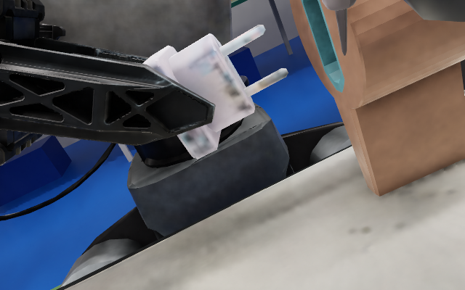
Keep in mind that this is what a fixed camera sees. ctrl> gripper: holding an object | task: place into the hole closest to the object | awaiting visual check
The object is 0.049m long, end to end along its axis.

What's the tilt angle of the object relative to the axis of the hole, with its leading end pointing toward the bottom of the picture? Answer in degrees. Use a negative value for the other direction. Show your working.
Leading end at [276, 49]
30 mm back along its center line: [209, 86]
If it were straight, that would be at [205, 82]
The difference has a component of 6.0 px toward the bottom of the picture
At about 2.57 px/mm, that's 6.0 / 2.57 = 2.3 mm
Its rear end leans asin(2.3 / 30) = 4° that way, so its leading end points toward the top of the picture
Final answer: -4
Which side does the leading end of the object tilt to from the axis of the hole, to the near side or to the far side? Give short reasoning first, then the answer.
If it were straight, the object would be seen about 79° from end-on
It's seen about 93° from end-on
Its rear end leans 93 - 79 = 14° to the far side, so its leading end points to the near side
Final answer: near side
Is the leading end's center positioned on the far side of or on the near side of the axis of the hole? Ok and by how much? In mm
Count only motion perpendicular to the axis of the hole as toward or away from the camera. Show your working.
Leading end at [276, 49], hole at [321, 36]
Gap along the axis ≈ 15.1 mm
Pushed straight in, it lands at [312, 32]
Its miss has a component of 7.2 px to the far side
Scale that way ≈ 0.83 px/mm
Offset = 7.2 / 0.83 = 8.7 mm
Final answer: far side, 8.7 mm
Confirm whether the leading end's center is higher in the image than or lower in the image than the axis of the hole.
higher
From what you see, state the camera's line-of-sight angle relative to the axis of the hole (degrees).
73°
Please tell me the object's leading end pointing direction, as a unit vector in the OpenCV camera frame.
[0.86, -0.43, -0.27]
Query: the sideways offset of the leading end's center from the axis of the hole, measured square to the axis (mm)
9.1 mm
